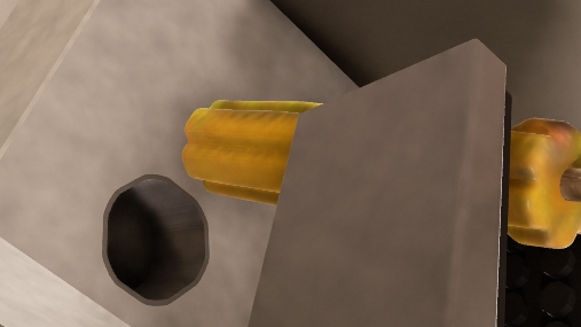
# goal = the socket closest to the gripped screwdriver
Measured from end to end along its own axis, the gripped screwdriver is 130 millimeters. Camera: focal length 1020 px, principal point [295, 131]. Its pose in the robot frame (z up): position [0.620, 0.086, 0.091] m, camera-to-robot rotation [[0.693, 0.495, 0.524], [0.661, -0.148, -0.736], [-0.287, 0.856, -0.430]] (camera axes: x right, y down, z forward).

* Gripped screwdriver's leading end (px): [214, 144]
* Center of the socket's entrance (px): [158, 237]
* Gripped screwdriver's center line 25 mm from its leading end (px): [334, 156]
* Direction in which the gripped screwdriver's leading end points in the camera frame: [-0.61, -0.04, 0.79]

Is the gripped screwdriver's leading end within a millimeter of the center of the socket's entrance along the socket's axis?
No
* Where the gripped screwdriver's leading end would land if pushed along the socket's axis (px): [135, 162]
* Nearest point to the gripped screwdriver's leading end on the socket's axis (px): [239, 227]
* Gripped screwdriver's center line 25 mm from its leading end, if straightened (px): [345, 114]

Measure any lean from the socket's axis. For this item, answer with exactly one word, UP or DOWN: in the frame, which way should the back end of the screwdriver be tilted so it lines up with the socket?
UP

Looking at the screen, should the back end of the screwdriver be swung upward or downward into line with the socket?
upward

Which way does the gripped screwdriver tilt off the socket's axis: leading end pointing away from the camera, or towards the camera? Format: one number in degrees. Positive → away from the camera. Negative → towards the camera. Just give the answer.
5.6

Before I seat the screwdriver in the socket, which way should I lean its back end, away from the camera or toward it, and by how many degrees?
Away from the camera, by 5.6 degrees.

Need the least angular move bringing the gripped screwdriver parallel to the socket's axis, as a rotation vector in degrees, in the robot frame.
[-12, 0, 2]

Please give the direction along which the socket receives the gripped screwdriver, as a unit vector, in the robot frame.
[0.00, -1.00, 0.00]

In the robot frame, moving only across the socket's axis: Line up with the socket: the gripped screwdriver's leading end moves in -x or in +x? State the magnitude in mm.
8.1 mm +x

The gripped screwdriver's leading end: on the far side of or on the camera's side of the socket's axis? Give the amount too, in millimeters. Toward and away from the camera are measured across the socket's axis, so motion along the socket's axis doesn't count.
1.7 mm to the camera's side

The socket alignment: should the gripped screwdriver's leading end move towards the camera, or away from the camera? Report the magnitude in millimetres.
1.7 mm away

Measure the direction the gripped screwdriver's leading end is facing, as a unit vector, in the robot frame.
[-0.03, -0.98, -0.20]
